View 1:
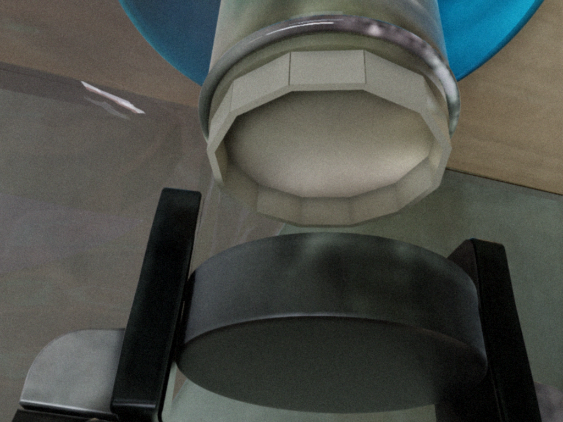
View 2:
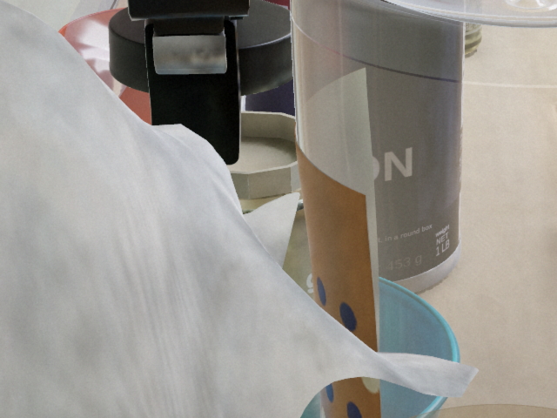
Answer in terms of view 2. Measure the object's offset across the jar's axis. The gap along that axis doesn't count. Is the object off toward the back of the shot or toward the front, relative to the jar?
Toward the front
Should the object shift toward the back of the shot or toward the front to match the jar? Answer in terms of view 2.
Toward the back
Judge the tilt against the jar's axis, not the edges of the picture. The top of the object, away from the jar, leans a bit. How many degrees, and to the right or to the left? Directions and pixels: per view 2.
3° to the right
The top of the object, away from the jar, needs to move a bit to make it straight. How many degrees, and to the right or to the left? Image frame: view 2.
3° to the left
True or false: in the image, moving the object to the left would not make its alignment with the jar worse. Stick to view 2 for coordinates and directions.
False
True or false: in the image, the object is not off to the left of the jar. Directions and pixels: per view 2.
False
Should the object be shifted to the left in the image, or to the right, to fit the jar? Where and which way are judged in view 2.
It should be shifted to the right.
